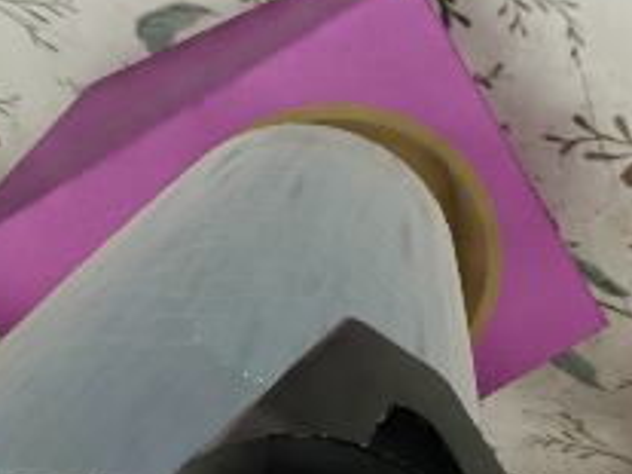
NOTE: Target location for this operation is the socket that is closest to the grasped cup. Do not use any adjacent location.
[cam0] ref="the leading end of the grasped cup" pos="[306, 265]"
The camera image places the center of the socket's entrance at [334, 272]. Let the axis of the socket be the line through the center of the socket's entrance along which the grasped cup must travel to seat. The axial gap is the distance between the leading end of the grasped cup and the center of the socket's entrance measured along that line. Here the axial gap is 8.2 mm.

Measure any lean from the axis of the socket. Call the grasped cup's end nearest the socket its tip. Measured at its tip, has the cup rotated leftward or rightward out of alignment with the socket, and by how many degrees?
Rightward, 13°
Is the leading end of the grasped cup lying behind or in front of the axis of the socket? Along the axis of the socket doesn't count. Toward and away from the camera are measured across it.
in front
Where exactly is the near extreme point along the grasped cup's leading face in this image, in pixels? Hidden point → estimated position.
[273, 124]
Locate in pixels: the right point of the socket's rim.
[486, 236]
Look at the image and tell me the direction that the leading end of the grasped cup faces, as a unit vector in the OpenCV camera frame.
[0.10, -0.34, 0.93]
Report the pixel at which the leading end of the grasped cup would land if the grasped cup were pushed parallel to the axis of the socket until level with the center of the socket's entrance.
[303, 252]
